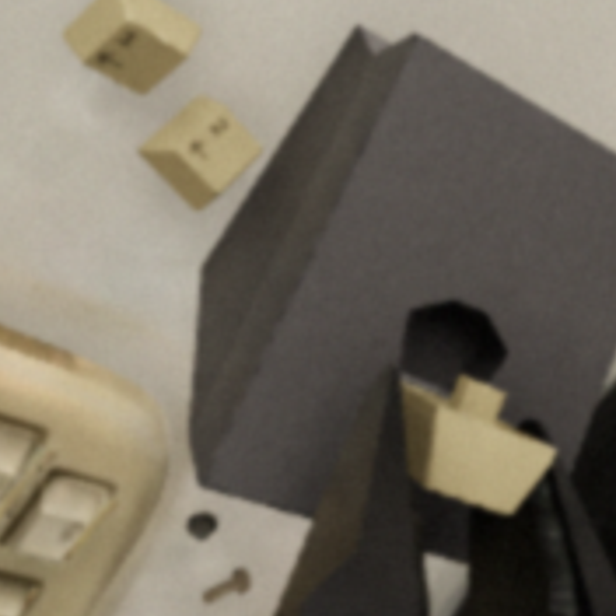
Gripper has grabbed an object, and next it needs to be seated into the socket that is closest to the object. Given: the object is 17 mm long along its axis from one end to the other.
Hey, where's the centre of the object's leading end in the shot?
(438, 415)
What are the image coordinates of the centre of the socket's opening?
(453, 349)
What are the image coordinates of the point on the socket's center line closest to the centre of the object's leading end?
(491, 368)
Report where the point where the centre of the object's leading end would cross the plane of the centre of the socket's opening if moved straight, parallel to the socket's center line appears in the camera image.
(405, 390)
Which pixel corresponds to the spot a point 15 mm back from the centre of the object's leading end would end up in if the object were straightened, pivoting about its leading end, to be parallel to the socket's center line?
(484, 450)
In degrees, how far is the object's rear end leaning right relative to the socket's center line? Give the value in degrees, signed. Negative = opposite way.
+1
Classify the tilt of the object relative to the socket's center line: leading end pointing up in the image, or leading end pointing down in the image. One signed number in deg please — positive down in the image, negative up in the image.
+1
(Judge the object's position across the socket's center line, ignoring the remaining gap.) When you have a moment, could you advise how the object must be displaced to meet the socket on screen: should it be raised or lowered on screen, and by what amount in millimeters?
Raised, 5.6 mm
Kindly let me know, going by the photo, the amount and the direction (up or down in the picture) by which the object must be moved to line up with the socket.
Up, 5.6 mm
